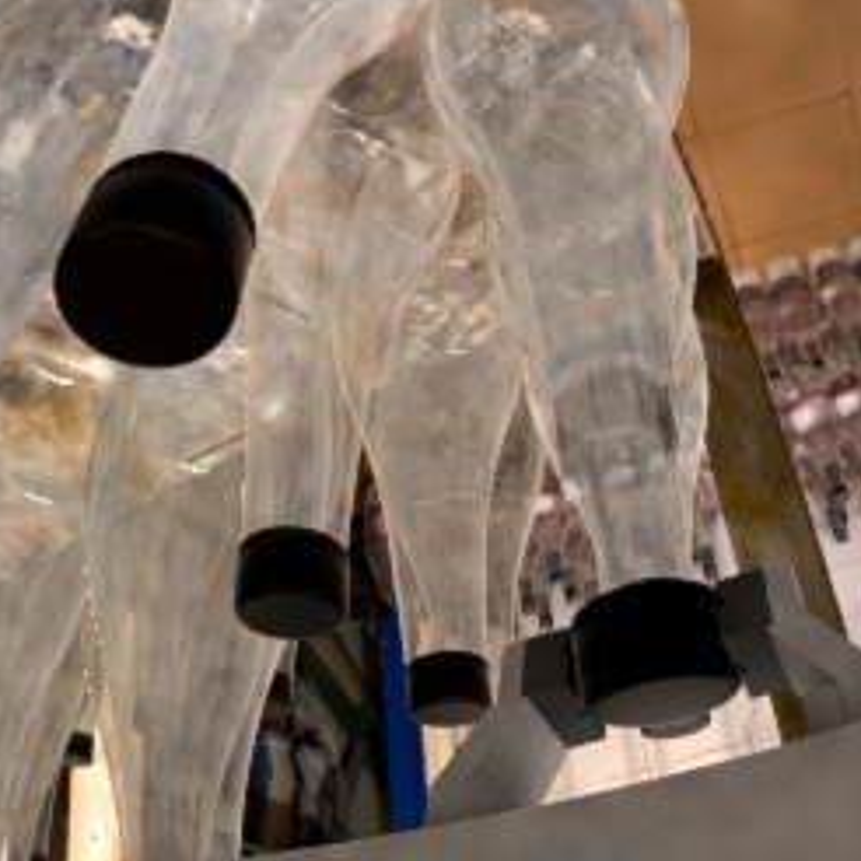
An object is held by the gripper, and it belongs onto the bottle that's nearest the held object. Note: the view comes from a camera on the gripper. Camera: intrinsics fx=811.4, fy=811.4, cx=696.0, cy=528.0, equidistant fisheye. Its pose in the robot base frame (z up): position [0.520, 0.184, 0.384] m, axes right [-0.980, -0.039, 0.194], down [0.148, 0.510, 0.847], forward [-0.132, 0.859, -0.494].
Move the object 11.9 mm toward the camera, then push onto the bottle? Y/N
Yes. It's already straight, so go ahead.
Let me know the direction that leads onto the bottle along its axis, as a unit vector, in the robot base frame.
[0.00, 0.00, -1.00]
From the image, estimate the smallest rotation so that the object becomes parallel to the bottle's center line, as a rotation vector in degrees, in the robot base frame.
[0, 0, 0]
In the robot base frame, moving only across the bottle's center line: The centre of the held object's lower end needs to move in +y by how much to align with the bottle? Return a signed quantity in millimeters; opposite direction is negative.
-11.9
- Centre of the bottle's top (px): (619, 460)
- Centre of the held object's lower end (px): (648, 616)
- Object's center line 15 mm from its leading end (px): (661, 689)
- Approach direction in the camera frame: [-0.19, -0.85, 0.49]
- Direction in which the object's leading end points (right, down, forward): [-0.19, -0.85, 0.50]
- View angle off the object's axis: 65°
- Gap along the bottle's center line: 28.3 mm
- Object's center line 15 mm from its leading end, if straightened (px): (662, 689)
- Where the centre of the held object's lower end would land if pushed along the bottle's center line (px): (625, 492)
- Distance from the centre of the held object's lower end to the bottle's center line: 11.9 mm
